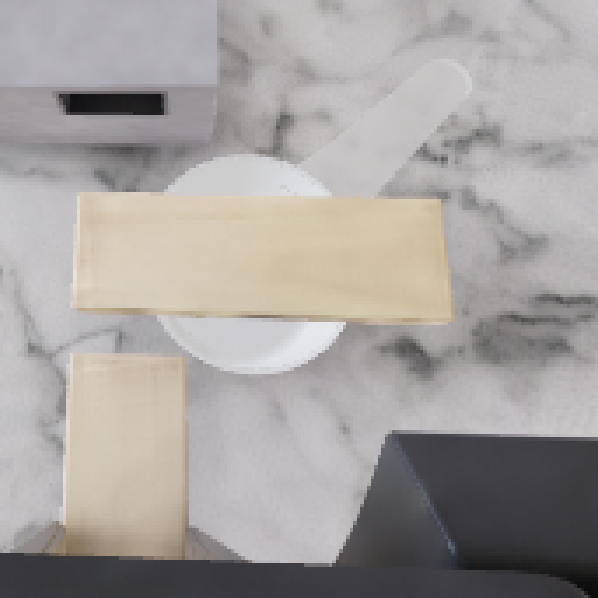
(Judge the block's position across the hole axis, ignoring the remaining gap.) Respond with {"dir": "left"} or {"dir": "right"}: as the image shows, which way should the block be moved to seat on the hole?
{"dir": "left"}
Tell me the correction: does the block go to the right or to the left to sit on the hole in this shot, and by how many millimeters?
To the left, 5.7 millimeters
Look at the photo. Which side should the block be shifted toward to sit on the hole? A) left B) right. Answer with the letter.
A
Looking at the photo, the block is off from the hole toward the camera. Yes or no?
Yes
